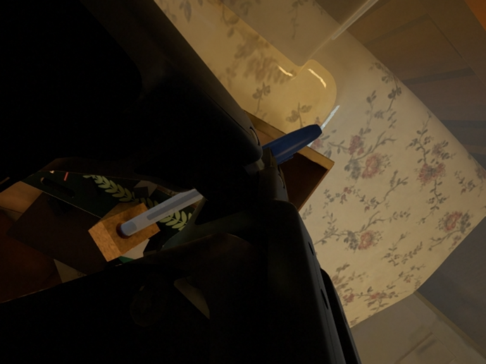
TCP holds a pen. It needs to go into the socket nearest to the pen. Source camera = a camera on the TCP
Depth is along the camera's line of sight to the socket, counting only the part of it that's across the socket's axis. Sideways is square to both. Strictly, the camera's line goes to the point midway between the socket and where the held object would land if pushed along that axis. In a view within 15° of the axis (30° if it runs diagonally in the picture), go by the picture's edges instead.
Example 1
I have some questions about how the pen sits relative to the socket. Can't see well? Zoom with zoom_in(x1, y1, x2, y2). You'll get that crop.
zoom_in(90, 190, 190, 290)
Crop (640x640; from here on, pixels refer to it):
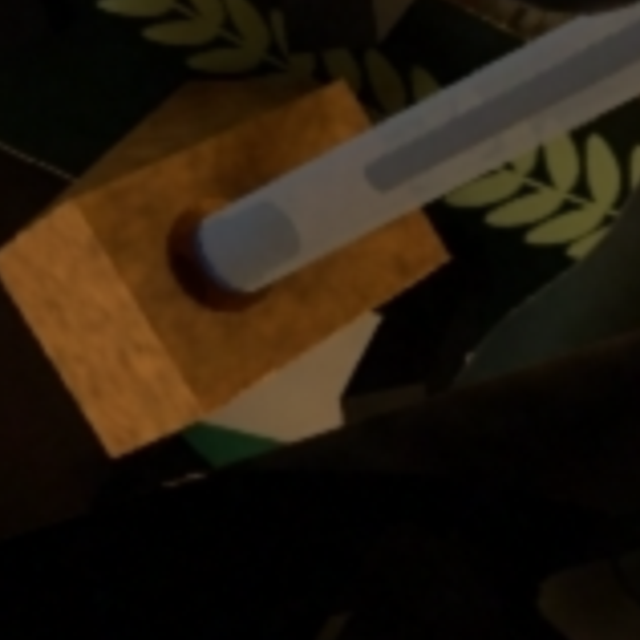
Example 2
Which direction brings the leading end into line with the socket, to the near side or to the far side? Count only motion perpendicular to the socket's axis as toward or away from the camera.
far side
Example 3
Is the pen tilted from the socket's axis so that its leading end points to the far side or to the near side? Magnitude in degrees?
near side, 14.8 degrees
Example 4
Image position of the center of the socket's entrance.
[224, 255]
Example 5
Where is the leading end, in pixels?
[218, 259]
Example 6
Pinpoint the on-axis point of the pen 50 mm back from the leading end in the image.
[570, 76]
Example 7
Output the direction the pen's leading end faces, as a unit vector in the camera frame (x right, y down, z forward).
[-0.86, 0.43, 0.27]
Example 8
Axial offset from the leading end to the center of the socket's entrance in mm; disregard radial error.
3 mm
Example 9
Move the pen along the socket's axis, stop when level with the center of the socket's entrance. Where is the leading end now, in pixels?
[206, 266]
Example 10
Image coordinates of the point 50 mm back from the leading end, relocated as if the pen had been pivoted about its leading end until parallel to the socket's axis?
[470, 111]
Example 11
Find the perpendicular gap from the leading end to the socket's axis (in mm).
2 mm
